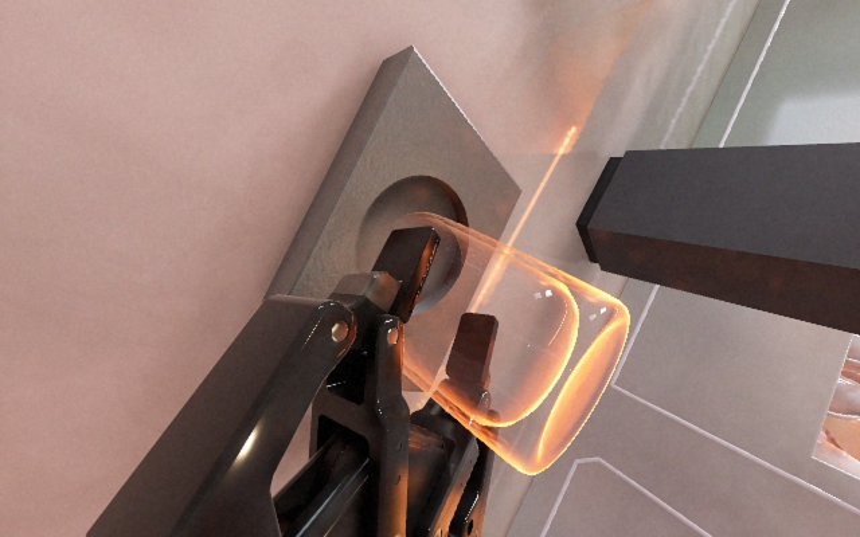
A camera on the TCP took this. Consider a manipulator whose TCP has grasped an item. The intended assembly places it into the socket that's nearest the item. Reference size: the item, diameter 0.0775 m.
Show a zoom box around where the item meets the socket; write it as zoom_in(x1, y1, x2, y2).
zoom_in(210, 0, 670, 460)
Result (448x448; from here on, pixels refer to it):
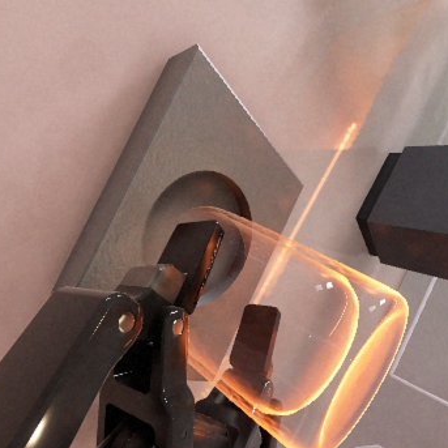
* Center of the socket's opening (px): (205, 243)
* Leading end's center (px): (198, 274)
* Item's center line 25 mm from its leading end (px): (226, 292)
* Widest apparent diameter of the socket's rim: 140 px
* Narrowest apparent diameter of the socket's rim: 107 px
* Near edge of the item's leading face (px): (140, 253)
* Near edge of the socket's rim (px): (147, 215)
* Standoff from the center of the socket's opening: 3.3 mm
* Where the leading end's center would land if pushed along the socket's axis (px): (194, 272)

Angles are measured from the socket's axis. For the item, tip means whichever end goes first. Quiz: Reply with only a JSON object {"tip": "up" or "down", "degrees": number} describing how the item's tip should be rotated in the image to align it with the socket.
{"tip": "down", "degrees": 4}

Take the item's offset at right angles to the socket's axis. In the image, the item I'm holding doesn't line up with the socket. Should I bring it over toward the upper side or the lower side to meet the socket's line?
upper

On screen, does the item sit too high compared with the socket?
No
